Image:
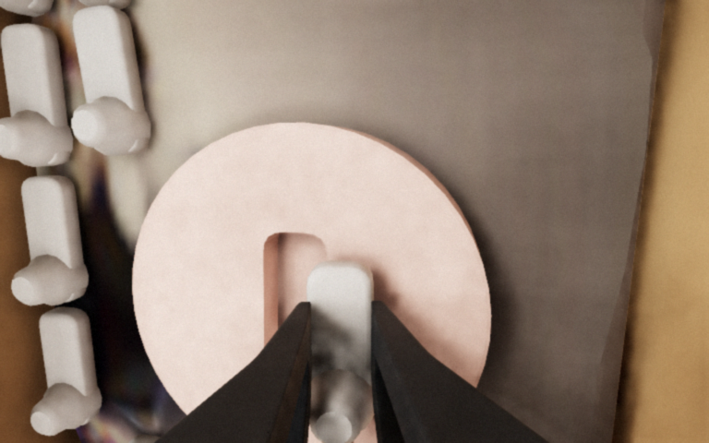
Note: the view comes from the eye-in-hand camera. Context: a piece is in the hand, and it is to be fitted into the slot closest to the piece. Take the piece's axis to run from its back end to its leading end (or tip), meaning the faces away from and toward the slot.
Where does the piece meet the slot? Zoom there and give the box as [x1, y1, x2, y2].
[220, 133, 530, 443]
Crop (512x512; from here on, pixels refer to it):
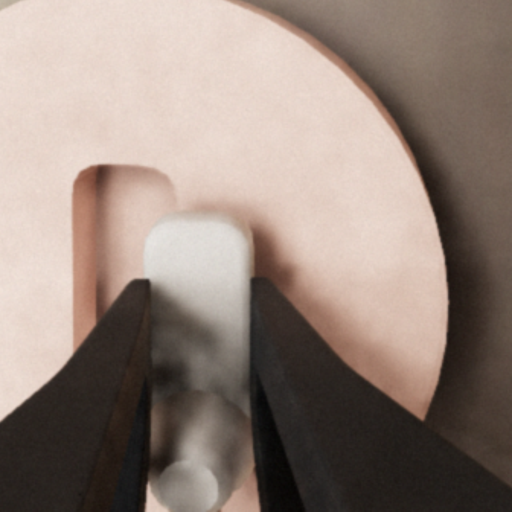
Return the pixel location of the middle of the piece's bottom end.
(204, 341)
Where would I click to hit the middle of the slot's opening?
(126, 298)
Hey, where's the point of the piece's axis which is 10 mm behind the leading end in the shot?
(195, 370)
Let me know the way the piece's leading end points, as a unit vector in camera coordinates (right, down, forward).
[0.11, -0.18, 0.98]
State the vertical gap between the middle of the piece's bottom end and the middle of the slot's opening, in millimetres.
6
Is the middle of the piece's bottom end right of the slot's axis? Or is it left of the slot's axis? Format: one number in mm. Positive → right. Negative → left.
+15
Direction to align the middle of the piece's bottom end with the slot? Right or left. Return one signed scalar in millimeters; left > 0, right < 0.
+15
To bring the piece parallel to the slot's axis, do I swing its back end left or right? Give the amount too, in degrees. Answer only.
5.3° left
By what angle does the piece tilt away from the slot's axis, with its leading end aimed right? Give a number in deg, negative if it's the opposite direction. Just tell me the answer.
-5.3
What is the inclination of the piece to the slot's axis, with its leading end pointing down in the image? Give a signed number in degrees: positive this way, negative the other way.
-0.2
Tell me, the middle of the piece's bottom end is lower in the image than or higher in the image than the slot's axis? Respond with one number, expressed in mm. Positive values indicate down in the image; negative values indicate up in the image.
+4
